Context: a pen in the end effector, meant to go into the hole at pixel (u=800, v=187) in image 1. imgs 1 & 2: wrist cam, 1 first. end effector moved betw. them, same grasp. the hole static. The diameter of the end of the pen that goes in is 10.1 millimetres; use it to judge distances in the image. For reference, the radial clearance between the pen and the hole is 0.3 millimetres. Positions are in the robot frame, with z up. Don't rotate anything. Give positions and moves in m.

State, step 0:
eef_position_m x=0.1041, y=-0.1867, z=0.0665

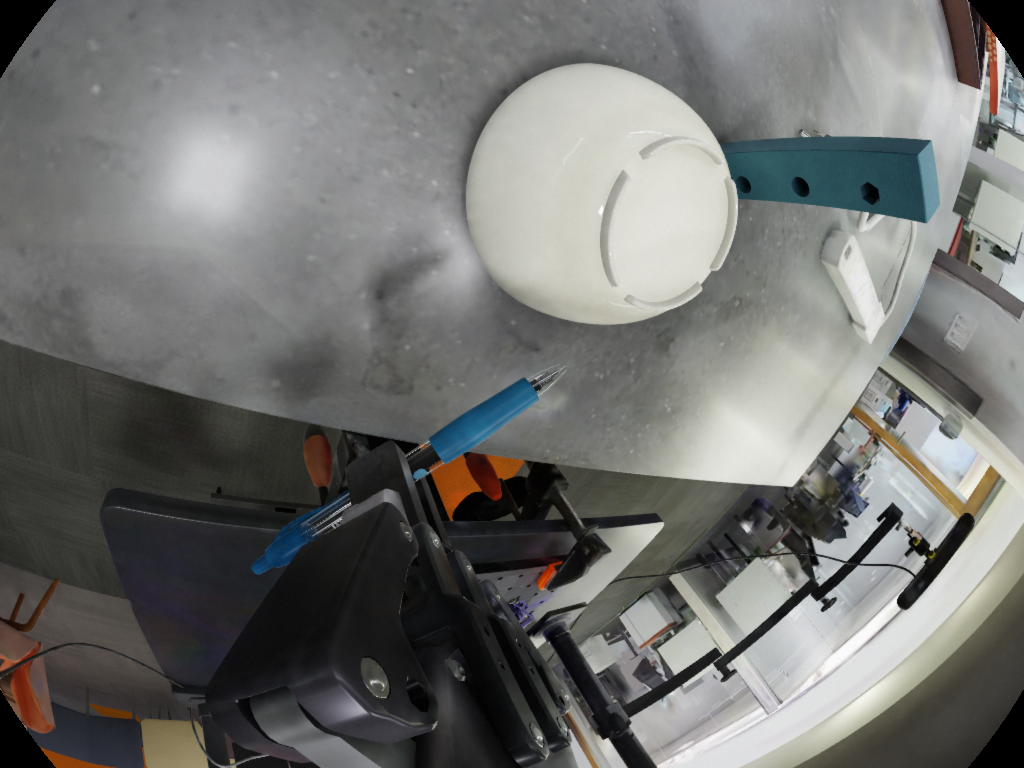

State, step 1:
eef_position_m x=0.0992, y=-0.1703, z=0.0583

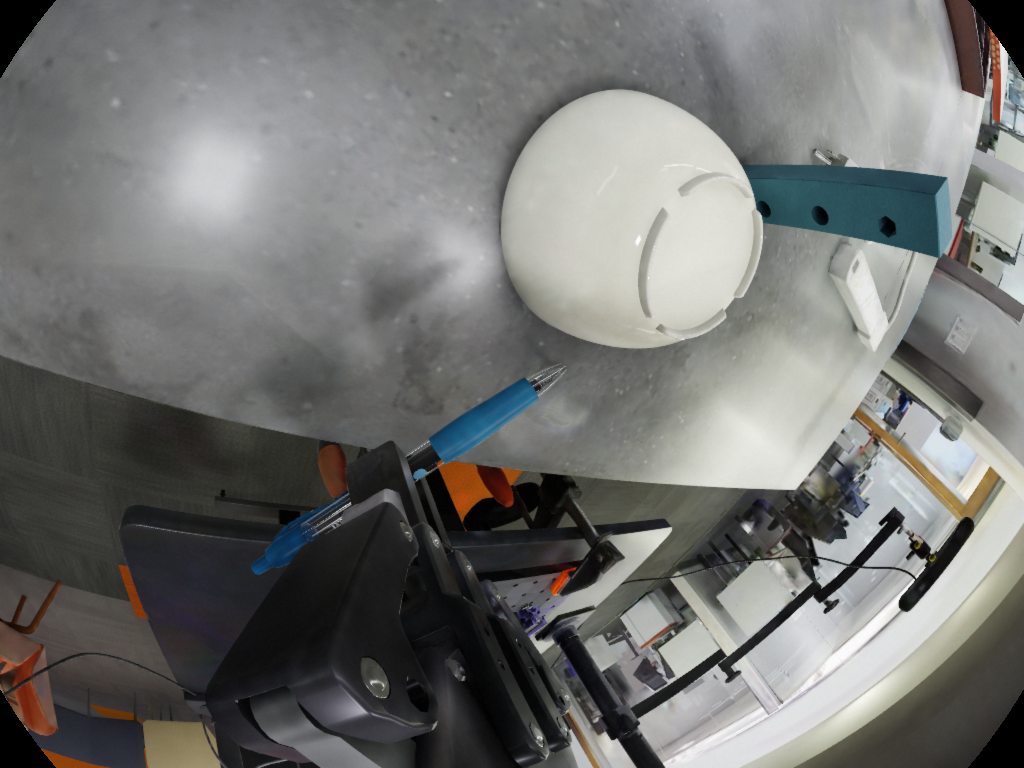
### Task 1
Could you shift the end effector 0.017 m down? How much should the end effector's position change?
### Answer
x=0.0000, y=0.0000, z=-0.0170
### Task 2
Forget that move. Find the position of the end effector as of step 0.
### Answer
x=0.1041, y=-0.1867, z=0.0665
